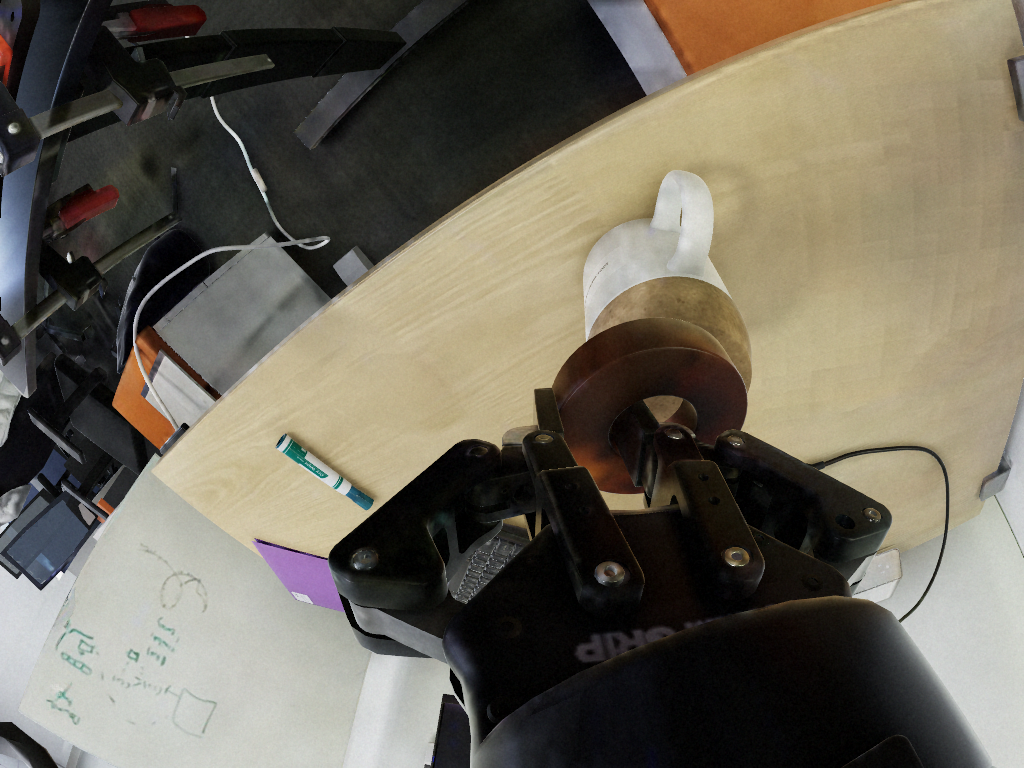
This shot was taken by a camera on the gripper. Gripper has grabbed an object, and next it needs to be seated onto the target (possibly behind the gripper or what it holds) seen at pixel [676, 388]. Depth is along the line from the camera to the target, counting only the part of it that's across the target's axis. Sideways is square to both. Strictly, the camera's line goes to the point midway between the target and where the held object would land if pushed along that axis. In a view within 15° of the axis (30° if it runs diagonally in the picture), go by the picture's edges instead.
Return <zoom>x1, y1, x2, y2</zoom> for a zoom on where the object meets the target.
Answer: <zoom>260, 70, 730, 540</zoom>
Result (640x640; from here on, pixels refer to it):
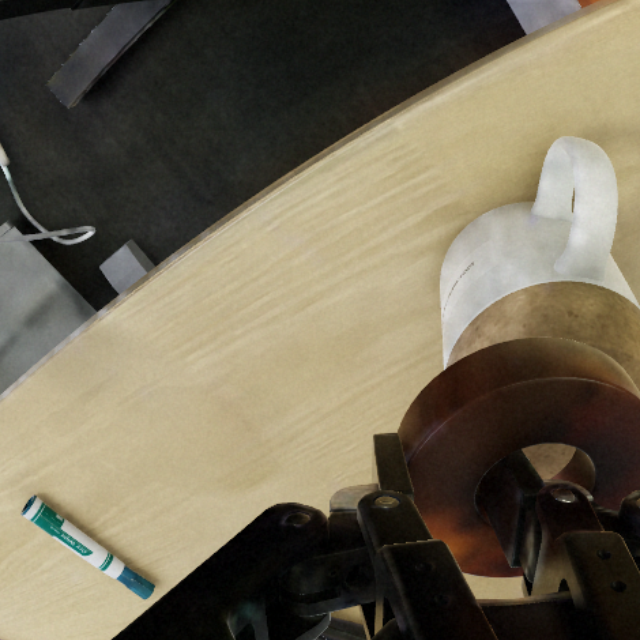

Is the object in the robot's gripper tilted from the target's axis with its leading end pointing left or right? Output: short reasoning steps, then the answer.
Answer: Leading end at (521, 447)
10 mm back along its center line: (529, 470)
If it were straight, that would be at (524, 471)
The difference has a component of 4.6 px right
At about 3.53 px/mm, that's 4.6 / 3.53 = 1.3 mm
Its back end leans asin(1.3 / 10) = 7° that way, so its leading end points left
=> left

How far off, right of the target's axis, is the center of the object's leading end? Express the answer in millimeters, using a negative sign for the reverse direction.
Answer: -15.4

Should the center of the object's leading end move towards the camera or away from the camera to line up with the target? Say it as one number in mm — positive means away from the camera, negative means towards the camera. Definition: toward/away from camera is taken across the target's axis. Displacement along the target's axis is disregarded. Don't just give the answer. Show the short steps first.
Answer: Leading end at (521, 447), target at (567, 433)
Gap along the axis ≈ 28.1 mm
Pushed straight on, it lands at (512, 389)
Its miss has a component of 54.4 px towards the camera
Scale that way ≈ 2.29 px/mm
Offset = 54.4 / 2.29 = 23.8 mm
=> 23.8

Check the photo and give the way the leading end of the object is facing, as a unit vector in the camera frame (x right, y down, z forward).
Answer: [-0.01, -0.63, 0.78]

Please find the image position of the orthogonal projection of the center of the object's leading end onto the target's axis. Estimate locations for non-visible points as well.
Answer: (580, 491)
